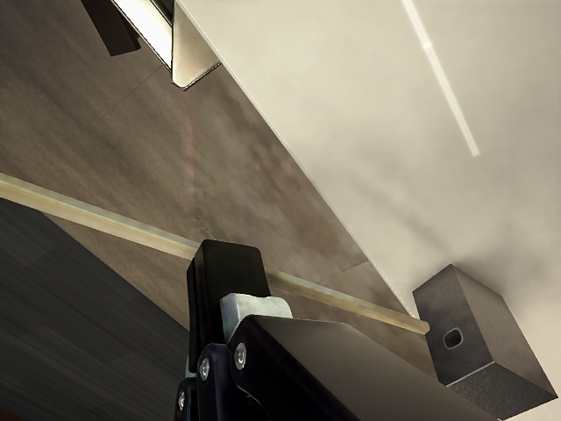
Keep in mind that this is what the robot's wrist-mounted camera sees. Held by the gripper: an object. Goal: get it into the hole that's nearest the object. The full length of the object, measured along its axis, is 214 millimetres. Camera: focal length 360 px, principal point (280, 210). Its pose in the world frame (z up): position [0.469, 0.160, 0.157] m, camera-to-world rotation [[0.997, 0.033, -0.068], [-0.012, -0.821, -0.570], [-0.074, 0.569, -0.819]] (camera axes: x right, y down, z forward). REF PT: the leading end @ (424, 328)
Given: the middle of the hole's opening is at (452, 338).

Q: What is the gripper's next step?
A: Swing the object's tail end 8.1 deg up in the image and 2.4 deg farther from the camera, pivoting on its leading end. Move the object 1.9 mm up in the image. Then guide it straight in.
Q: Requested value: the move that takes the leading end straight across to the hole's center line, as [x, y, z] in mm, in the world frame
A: [0.7, 1.1, -1.5]
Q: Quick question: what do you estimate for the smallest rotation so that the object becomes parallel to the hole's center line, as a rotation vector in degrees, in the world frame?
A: [-4, -6, -5]
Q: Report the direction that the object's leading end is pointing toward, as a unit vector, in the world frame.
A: [0.87, -0.48, -0.12]
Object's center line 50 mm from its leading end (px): (328, 295)
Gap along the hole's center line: 16.5 mm
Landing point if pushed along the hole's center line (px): (451, 342)
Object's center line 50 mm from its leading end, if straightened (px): (333, 277)
